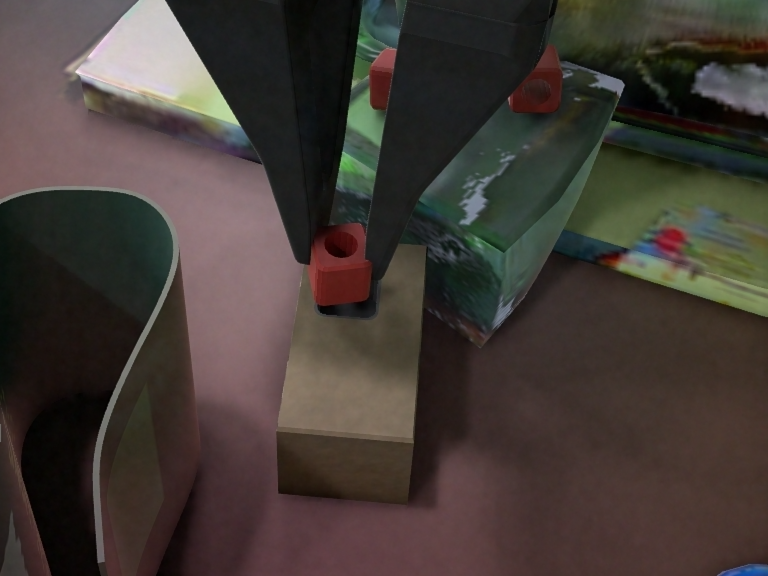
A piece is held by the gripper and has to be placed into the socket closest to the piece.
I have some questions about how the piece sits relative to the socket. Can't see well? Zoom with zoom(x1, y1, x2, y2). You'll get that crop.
zoom(280, 200, 440, 360)
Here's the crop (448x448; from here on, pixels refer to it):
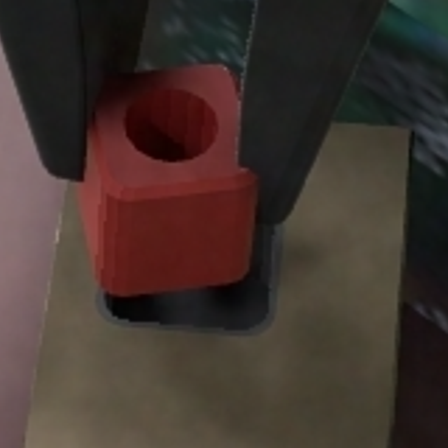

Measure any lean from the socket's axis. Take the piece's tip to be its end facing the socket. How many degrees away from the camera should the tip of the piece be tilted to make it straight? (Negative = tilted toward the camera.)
-5°

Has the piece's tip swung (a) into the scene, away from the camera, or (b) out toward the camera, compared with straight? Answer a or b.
a

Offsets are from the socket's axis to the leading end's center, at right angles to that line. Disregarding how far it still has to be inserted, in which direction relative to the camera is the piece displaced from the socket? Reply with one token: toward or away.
toward

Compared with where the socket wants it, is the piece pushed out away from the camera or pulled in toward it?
Pulled in

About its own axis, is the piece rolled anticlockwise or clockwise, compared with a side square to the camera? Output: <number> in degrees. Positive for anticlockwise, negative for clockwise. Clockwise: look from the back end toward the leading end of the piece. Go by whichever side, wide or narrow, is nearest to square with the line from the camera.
14

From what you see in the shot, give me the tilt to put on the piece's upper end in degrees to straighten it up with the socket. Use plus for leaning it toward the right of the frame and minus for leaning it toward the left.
-2°

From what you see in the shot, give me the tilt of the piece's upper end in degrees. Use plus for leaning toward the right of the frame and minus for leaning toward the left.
2°

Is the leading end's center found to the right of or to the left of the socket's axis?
Left

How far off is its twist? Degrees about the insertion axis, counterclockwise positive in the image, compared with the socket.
+17

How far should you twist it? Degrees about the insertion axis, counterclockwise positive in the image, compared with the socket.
-17

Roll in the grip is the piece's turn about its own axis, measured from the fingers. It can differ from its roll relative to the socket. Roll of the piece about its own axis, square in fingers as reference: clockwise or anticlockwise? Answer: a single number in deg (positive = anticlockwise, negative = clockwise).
25
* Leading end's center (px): (162, 233)
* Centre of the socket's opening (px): (191, 264)
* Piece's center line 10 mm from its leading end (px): (169, 143)
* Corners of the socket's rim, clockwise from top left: (118, 198), (278, 211), (265, 332), (101, 318)
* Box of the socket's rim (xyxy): [101, 198, 278, 332]
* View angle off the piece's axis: 37°
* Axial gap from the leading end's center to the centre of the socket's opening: 0.48 cm
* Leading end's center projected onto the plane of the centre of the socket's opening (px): (161, 279)
